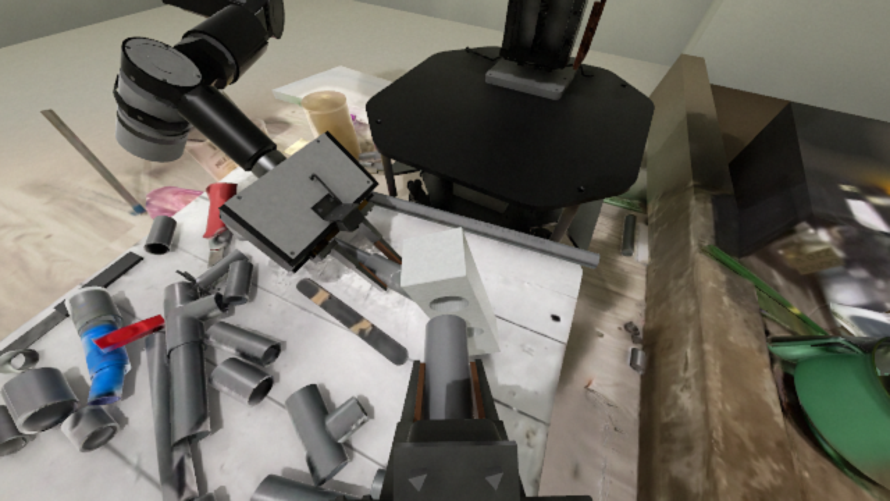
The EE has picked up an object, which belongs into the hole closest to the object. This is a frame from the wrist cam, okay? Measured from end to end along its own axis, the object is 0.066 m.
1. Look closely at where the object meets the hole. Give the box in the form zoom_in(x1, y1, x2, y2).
zoom_in(340, 250, 540, 450)
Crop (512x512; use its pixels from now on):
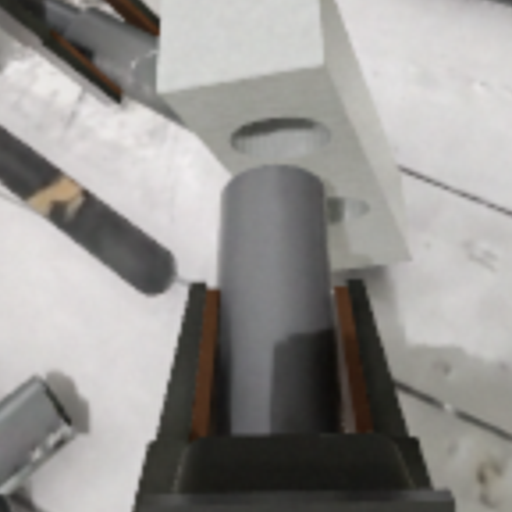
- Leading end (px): [273, 195]
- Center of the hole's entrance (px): [280, 139]
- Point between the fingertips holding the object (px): [277, 313]
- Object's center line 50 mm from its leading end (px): [279, 394]
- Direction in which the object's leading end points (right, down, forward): [-0.02, -0.63, 0.78]
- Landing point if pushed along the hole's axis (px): [270, 134]

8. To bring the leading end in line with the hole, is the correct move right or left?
Right

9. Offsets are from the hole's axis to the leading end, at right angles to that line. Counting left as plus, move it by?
-3 mm

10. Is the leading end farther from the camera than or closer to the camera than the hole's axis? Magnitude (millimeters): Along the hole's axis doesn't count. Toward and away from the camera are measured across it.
Unclear from this view: somewhere between 11 mm closer and 1 mm closer. A closer look or another angle would help.

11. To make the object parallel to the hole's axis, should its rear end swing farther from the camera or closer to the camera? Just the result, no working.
Farther

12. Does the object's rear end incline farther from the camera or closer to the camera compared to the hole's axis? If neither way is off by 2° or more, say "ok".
Closer
